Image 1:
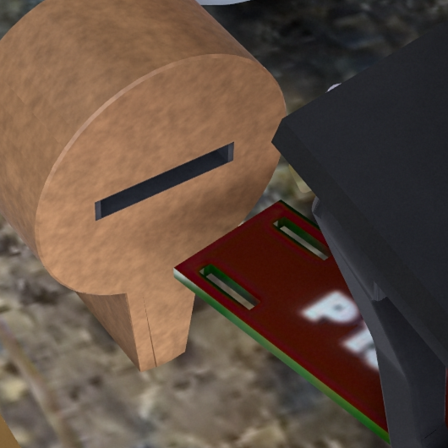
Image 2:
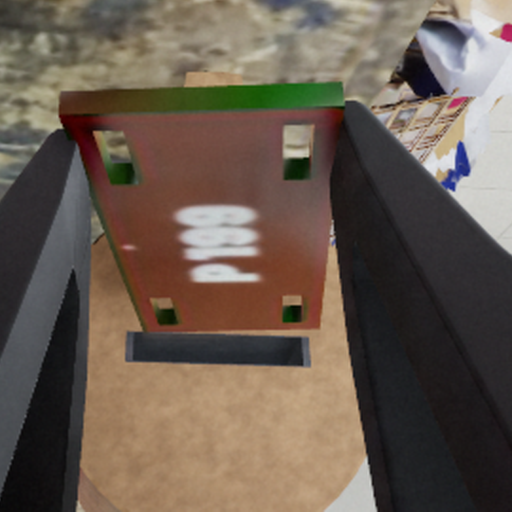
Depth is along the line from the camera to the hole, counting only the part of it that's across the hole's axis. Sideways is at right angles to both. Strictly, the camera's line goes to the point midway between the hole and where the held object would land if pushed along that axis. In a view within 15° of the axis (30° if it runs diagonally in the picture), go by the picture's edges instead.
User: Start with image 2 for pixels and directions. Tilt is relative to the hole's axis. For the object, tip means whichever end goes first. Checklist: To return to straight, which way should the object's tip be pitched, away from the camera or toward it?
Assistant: The tip should be pitched 6° toward the camera.
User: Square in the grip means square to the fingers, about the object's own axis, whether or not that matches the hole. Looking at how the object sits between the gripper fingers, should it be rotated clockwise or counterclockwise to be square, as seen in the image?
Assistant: Counterclockwise
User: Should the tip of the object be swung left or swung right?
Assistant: It should be swung left.
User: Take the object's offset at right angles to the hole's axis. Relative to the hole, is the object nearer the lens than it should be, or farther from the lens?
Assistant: Nearer
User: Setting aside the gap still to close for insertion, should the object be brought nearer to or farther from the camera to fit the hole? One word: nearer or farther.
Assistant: farther
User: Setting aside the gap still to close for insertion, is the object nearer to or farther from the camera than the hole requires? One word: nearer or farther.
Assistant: nearer
